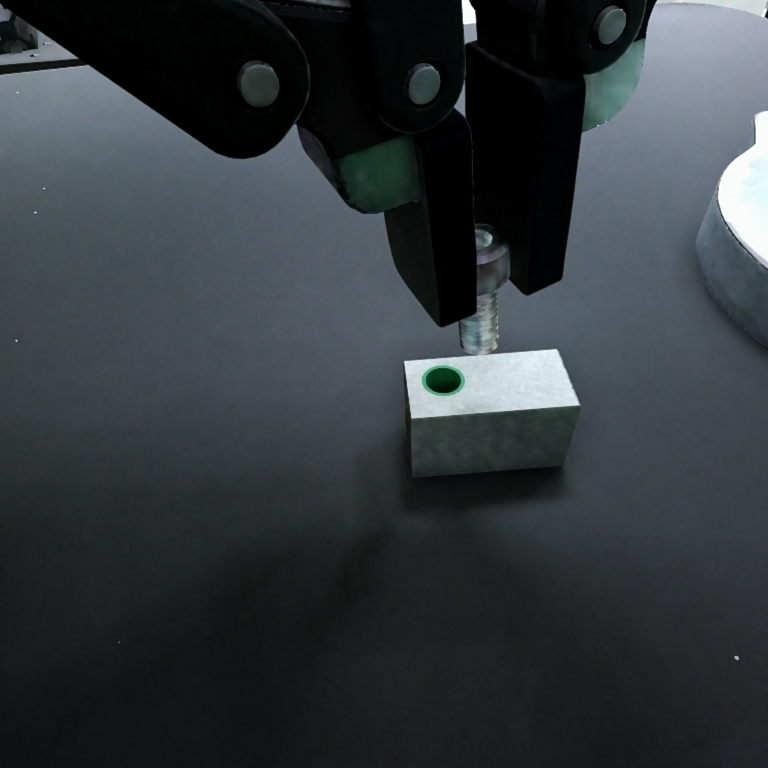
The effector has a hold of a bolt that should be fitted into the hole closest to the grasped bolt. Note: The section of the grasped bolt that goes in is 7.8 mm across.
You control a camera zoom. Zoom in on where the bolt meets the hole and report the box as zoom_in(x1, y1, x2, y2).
zoom_in(360, 300, 590, 530)
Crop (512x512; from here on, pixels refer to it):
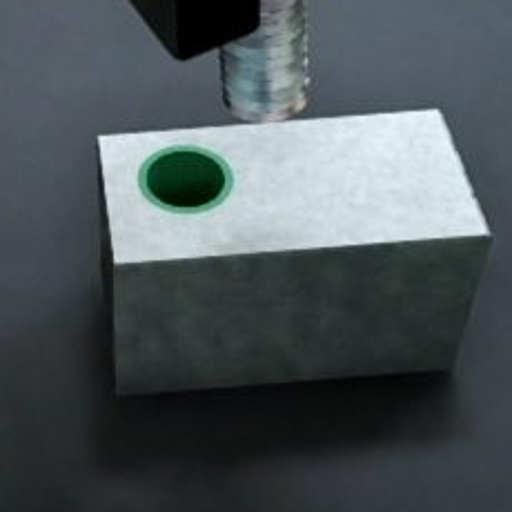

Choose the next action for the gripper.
Tilt the bolt's upper end 7° right, pivoting on its bottom. Move the bolt 7.3 mm left and 5.8 mm away from the camera. Then push it straight in.
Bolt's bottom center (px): (265, 94)
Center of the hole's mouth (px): (185, 178)
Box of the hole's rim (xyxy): [145, 150, 225, 208]
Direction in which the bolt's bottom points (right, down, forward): [0.16, 0.70, 0.70]
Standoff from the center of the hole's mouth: 18.1 mm
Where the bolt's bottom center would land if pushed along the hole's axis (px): (252, 223)
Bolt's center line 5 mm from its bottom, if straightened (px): (269, 52)
